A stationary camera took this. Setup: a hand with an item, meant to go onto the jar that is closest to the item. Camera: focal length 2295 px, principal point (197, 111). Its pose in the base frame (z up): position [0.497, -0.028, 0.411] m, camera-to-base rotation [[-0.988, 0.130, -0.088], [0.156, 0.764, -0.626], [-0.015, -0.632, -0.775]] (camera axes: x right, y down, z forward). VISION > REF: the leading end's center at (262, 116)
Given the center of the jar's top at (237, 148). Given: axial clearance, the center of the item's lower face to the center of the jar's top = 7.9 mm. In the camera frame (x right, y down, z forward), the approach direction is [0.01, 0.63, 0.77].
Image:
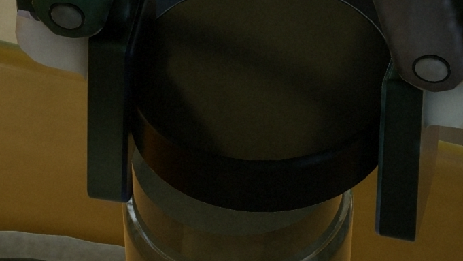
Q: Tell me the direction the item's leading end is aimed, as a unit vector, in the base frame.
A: [0.01, 0.11, -0.99]
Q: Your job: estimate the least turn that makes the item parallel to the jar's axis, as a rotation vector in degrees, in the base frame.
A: [-6, 1, 0]
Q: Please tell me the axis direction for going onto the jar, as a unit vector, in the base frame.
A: [0.00, 0.00, -1.00]
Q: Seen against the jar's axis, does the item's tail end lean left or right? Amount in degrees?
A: 0 degrees
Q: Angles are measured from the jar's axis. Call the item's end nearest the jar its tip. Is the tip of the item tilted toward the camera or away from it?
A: toward
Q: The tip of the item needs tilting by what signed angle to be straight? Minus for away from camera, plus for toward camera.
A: -6°
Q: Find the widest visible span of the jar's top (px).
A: 214 px
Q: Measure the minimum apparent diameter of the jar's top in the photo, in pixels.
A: 167 px
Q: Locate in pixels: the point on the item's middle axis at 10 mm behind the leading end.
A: (262, 72)
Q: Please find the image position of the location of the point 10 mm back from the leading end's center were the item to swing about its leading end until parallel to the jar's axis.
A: (262, 77)
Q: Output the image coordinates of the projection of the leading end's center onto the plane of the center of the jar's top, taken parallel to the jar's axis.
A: (262, 146)
